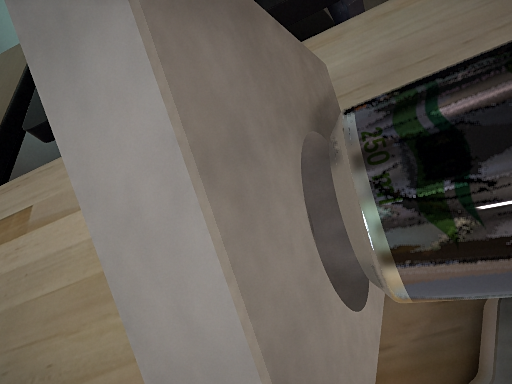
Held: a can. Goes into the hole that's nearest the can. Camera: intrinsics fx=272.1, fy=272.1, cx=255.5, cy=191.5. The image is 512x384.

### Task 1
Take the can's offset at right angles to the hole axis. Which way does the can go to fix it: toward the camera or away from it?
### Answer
Away from the camera, 4.1 mm.
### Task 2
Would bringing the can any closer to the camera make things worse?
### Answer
Yes
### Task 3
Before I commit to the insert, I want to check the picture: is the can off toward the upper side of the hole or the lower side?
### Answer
It's off toward the upper side in the picture.
